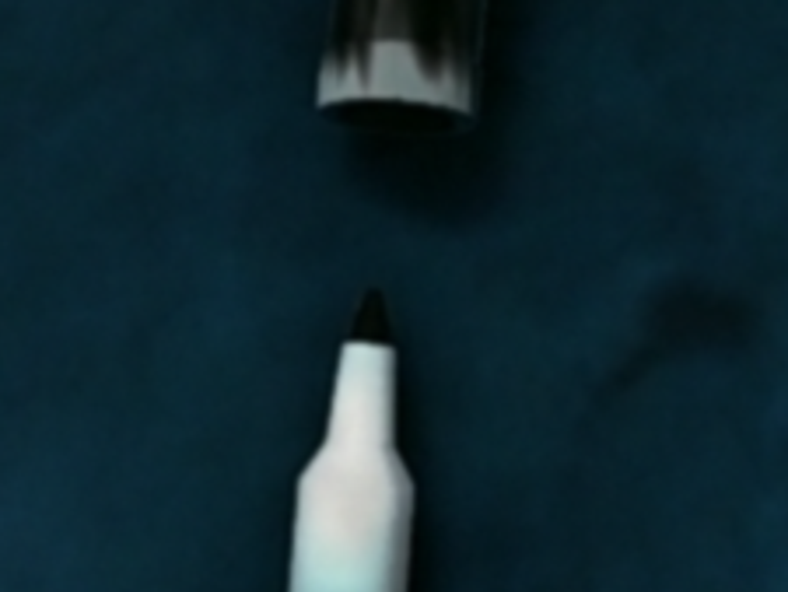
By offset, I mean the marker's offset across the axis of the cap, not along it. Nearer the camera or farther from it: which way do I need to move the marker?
Nearer the camera.
